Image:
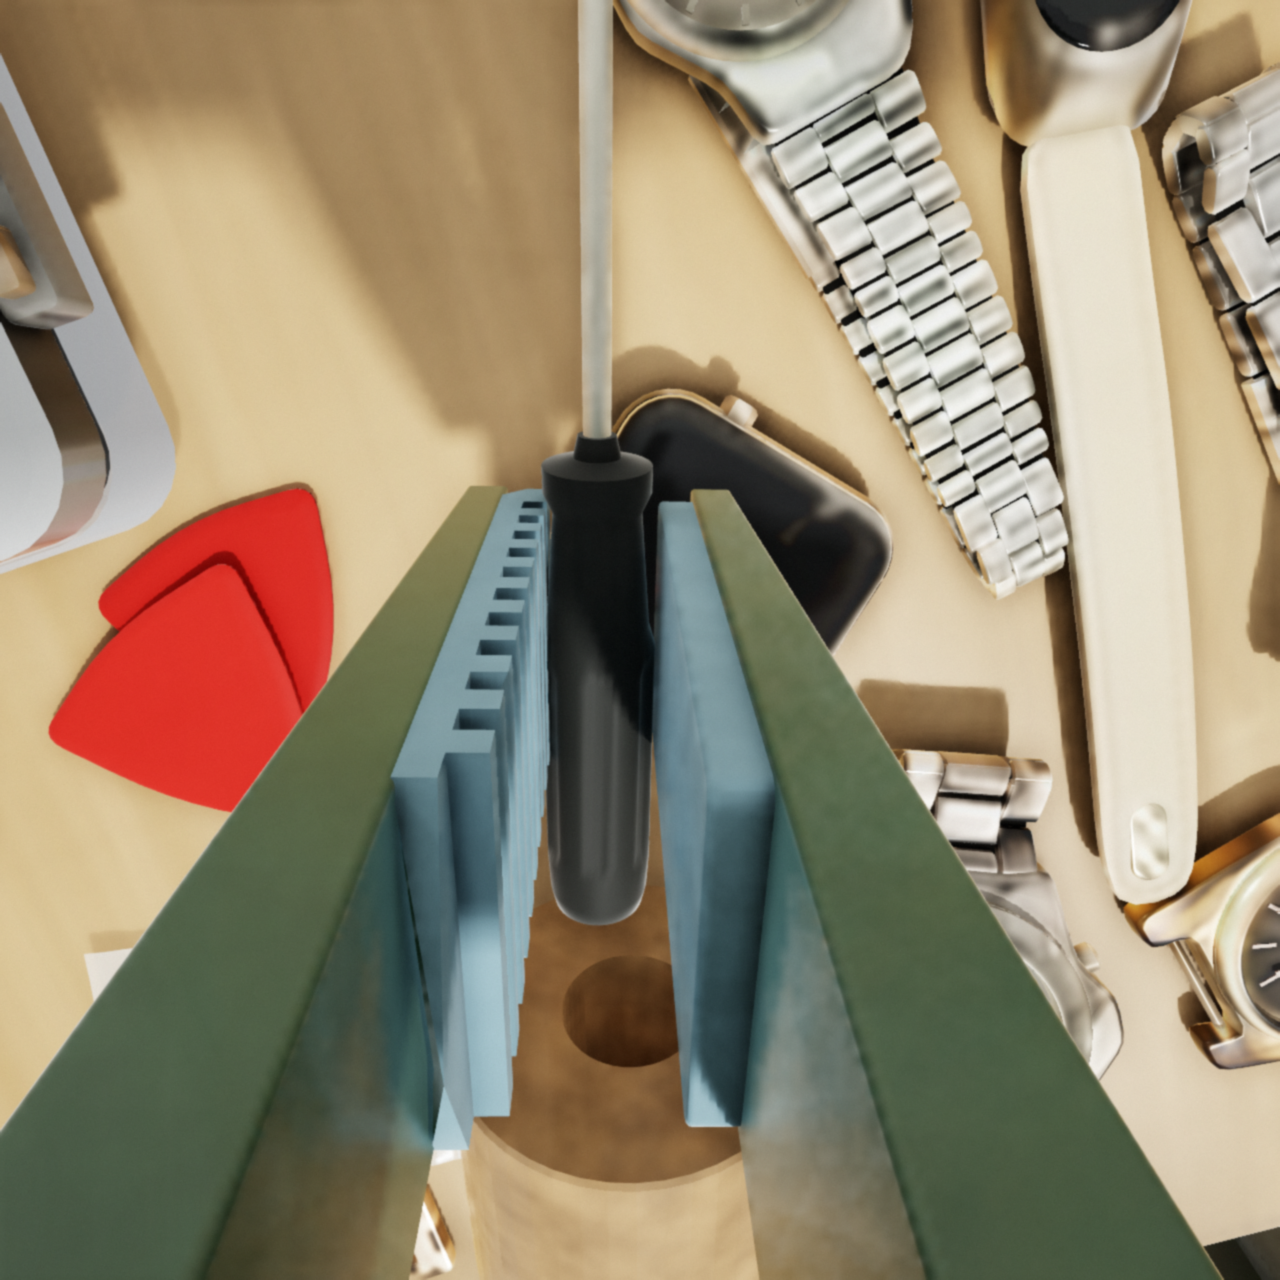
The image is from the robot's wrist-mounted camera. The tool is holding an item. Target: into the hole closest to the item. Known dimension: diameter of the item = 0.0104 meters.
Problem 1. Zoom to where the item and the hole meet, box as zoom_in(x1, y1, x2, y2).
zoom_in(350, 480, 1040, 1170)
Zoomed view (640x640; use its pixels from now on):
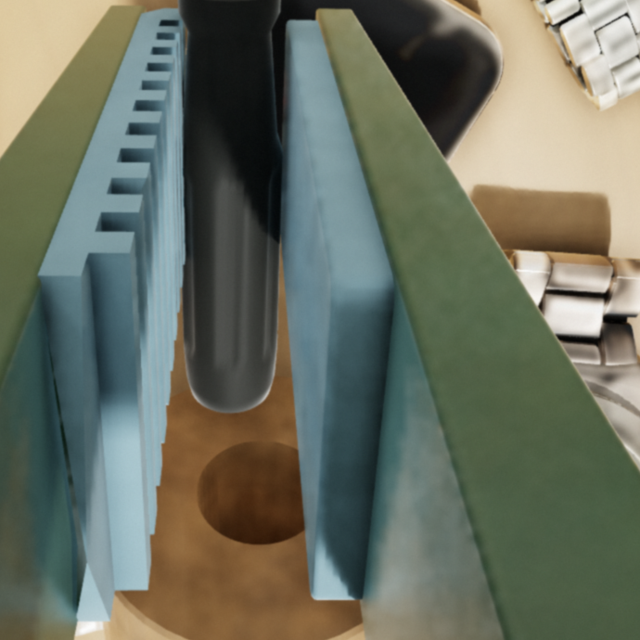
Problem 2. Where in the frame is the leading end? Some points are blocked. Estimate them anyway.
[230, 390]
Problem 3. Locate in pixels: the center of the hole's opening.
[260, 489]
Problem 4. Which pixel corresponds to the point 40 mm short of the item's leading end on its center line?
[229, 65]
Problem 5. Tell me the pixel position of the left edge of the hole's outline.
[196, 491]
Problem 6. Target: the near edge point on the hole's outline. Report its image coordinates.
[262, 544]
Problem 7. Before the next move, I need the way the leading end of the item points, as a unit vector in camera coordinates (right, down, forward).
[-0.02, 0.89, 0.46]
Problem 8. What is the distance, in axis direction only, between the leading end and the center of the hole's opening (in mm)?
10.6 mm
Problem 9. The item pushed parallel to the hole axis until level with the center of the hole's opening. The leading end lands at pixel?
[232, 457]
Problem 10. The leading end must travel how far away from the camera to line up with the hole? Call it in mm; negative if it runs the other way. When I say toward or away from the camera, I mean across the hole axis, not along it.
-4.9
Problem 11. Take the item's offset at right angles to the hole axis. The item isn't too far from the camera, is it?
Yes, it is.
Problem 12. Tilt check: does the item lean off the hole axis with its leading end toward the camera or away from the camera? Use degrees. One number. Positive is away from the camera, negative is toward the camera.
1
